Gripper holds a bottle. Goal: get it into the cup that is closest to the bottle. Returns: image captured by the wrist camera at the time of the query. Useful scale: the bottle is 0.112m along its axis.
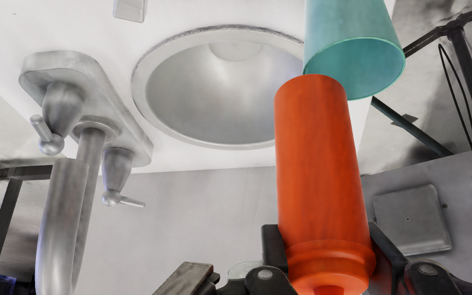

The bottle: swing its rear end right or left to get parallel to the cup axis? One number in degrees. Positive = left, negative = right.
+1

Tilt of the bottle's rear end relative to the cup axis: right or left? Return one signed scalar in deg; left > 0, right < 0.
-1

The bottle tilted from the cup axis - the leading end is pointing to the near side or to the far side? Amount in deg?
10° to the far side
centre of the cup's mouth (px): (352, 72)
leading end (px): (309, 99)
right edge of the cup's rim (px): (403, 64)
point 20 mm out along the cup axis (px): (358, 106)
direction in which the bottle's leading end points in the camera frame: [0.04, -0.78, 0.62]
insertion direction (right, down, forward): [0.01, -0.88, 0.48]
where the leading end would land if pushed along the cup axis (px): (307, 80)
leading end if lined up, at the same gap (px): (355, 92)
